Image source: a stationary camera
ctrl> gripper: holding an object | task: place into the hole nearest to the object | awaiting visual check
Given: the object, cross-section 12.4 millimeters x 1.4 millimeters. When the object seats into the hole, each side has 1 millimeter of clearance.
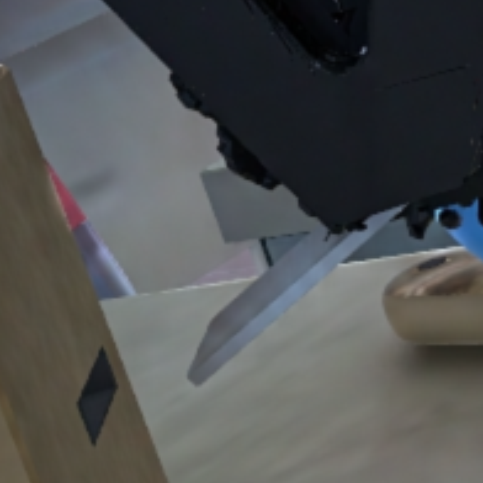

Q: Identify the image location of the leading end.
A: (202, 354)
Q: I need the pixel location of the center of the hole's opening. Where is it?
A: (98, 394)
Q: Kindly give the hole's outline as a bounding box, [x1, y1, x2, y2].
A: [80, 353, 114, 438]
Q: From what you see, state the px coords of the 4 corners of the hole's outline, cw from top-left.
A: (101, 353), (114, 387), (94, 438), (80, 402)
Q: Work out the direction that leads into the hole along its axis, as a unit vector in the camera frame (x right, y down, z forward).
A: [-0.95, 0.31, 0.04]
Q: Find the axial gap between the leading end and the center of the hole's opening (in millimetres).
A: 9.9
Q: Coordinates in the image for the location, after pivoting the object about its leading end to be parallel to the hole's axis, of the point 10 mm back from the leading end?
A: (305, 321)
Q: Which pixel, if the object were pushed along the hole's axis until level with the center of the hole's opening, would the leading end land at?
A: (99, 388)
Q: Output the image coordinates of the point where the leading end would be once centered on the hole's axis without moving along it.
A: (201, 360)
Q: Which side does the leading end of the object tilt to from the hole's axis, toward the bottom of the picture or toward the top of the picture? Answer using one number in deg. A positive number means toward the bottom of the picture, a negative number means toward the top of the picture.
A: +21
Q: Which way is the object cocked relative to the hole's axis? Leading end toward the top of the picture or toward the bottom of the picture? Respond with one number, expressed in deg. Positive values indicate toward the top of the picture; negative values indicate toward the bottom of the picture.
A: -21
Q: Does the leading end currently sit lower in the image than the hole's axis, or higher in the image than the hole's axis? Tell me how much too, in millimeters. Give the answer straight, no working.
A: 0.5 mm higher
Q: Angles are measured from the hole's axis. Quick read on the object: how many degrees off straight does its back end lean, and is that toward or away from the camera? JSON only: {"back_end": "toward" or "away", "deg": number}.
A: {"back_end": "toward", "deg": 18}
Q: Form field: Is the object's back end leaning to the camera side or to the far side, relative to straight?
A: The back end leans 18° to the camera side.
